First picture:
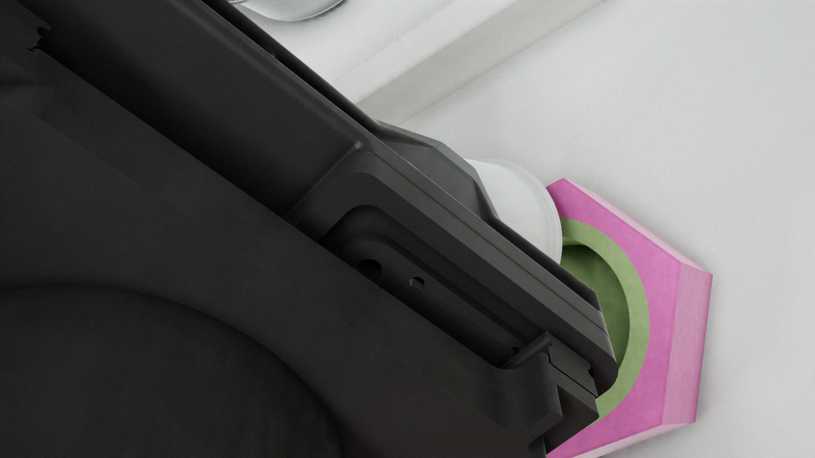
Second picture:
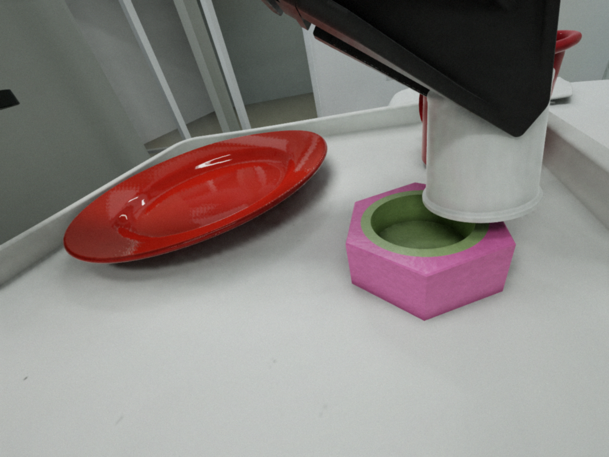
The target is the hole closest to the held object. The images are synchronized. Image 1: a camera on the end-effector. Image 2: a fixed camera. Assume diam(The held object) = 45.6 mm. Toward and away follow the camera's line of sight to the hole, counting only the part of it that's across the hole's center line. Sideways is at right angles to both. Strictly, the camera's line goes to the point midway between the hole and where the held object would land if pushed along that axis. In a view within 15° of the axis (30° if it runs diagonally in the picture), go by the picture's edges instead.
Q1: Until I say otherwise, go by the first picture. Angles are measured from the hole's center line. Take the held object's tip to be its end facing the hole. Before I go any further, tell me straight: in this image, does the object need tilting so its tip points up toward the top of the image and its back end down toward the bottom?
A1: No
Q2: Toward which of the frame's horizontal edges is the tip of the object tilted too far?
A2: Toward the top edge
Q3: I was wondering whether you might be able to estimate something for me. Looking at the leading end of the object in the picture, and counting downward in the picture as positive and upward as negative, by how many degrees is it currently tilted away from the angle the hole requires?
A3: -4°
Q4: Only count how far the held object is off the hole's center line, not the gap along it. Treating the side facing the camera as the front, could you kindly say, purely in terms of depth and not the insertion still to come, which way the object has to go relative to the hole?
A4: Toward the front
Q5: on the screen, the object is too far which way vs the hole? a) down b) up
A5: b
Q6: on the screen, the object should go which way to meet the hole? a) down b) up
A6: a
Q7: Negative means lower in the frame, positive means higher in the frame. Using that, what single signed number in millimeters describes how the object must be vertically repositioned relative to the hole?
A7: -17.2 mm
